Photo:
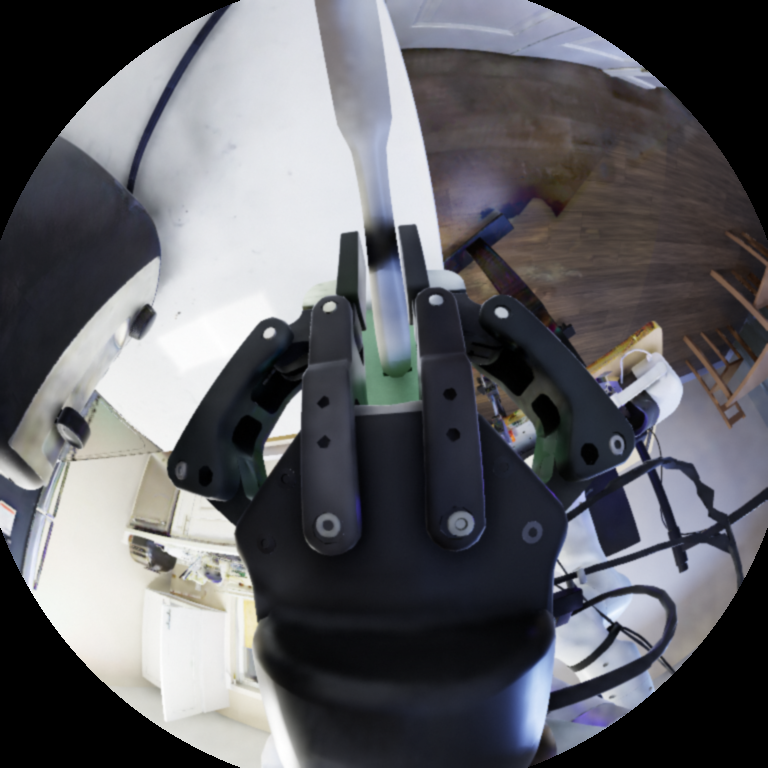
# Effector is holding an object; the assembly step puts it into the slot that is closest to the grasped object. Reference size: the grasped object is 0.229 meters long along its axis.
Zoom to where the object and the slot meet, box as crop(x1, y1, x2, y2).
crop(330, 270, 450, 390)
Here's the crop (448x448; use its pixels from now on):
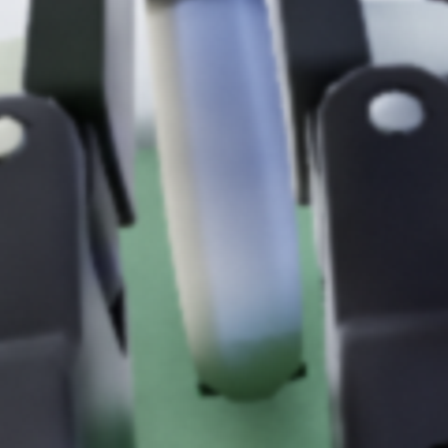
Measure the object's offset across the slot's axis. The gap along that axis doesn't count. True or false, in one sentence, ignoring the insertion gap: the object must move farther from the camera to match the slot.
True, it must move farther from the camera.
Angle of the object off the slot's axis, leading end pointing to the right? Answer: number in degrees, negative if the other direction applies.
-5.6
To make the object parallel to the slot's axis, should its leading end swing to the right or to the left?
right
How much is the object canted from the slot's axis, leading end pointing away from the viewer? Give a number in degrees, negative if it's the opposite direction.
1.1
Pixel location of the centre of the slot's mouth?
(251, 381)
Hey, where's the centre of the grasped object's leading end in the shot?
(251, 396)
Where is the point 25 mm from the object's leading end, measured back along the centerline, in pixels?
(237, 275)
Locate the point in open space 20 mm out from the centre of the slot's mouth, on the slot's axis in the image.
(228, 290)
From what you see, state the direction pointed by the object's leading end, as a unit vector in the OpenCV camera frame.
[0.11, 0.66, 0.74]
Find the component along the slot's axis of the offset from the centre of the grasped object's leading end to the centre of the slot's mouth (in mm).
2.3
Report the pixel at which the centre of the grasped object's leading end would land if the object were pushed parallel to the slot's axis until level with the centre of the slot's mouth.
(254, 406)
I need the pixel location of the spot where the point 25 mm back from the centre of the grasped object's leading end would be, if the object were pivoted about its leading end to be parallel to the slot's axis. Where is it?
(220, 277)
